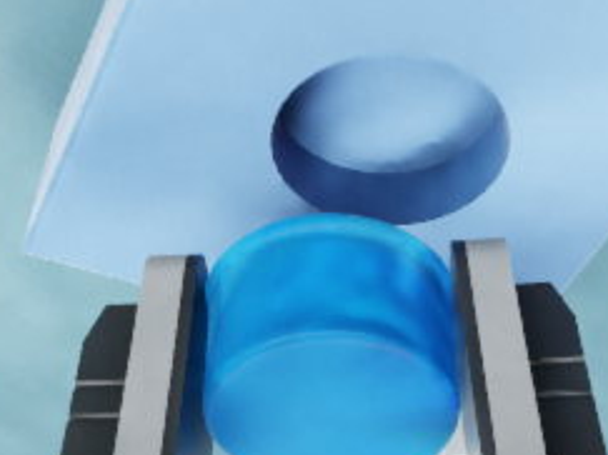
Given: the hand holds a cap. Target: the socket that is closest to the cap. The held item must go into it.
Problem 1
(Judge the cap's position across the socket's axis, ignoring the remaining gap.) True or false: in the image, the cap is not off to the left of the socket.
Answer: False

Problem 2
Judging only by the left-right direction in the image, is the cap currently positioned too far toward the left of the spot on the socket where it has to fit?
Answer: Yes

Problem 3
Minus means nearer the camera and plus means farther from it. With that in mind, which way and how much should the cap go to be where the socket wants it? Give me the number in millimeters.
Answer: -7 mm
